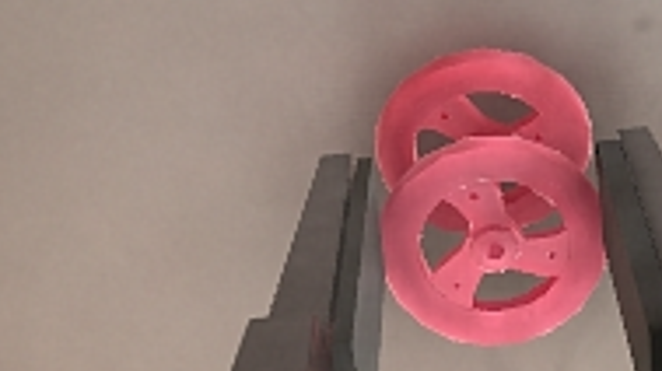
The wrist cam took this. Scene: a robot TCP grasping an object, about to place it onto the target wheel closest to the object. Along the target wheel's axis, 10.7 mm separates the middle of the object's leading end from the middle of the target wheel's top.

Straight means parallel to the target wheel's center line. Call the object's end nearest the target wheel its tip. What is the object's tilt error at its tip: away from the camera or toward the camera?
The tip is off by 9.4° away from the camera.

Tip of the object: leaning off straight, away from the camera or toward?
Away

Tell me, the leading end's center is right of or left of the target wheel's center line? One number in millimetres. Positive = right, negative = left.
0.4

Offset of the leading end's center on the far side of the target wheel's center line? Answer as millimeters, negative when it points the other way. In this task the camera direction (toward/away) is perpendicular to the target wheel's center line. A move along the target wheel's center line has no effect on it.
5.1
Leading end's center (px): [492, 233]
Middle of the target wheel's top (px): [484, 155]
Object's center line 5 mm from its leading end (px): [494, 251]
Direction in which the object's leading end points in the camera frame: [-0.02, -0.34, 0.94]
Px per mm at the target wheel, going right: 7.2
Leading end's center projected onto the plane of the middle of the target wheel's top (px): [488, 185]
